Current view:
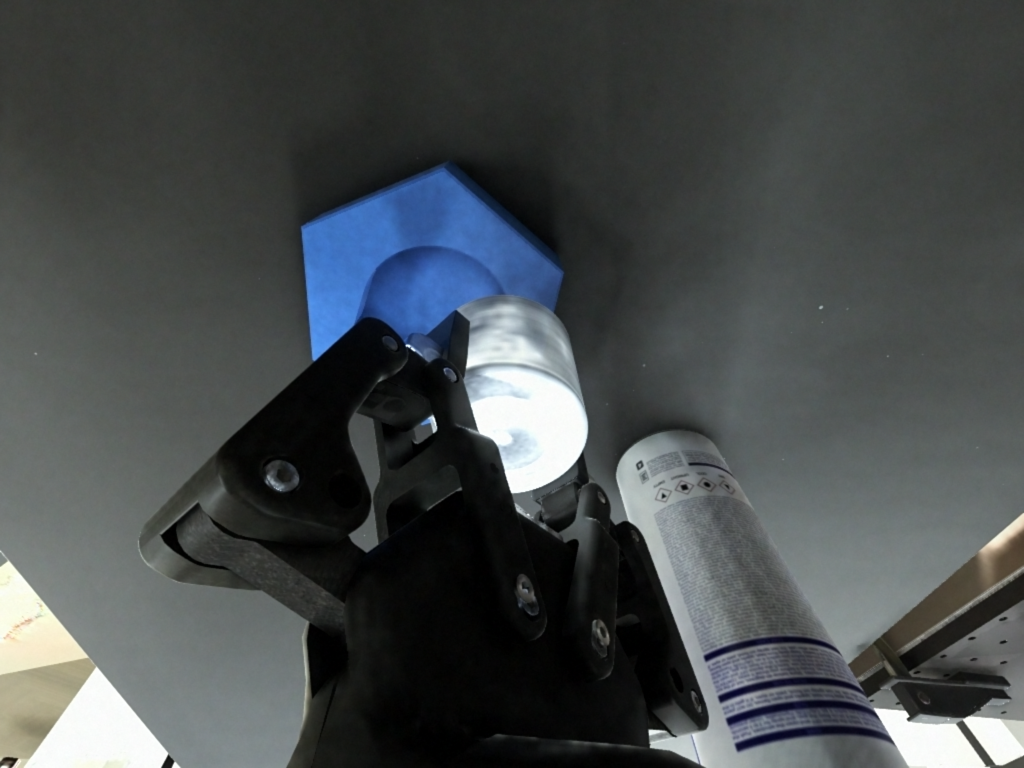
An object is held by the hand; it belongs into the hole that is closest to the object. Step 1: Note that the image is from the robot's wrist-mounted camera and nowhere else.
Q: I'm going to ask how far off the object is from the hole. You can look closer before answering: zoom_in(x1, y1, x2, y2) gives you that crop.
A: zoom_in(280, 180, 720, 620)
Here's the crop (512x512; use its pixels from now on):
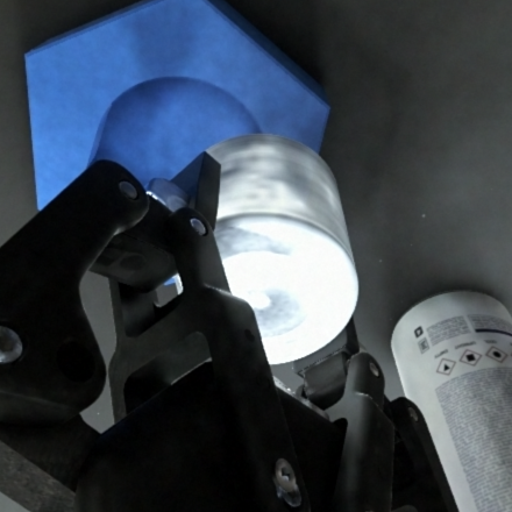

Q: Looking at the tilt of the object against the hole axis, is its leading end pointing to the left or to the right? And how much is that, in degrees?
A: left, 1°

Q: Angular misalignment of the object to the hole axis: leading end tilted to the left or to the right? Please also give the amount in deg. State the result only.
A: left, 1°

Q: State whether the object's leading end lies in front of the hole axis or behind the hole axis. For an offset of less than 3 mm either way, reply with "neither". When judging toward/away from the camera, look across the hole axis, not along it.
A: behind

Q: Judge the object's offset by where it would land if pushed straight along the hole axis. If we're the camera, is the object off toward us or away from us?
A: away from us

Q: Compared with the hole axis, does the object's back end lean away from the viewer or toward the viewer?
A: away

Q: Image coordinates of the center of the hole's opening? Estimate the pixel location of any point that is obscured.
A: (175, 161)

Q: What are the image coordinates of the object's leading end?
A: (252, 207)

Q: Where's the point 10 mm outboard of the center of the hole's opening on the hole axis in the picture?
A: (171, 174)

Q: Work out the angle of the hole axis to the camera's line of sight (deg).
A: 27°

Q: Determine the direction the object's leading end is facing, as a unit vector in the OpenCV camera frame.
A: [-0.01, -0.59, 0.80]

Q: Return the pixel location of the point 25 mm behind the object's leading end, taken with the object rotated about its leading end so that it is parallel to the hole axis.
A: (251, 245)

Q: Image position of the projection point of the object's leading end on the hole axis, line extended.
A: (173, 167)

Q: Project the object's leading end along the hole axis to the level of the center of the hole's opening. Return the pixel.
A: (253, 200)
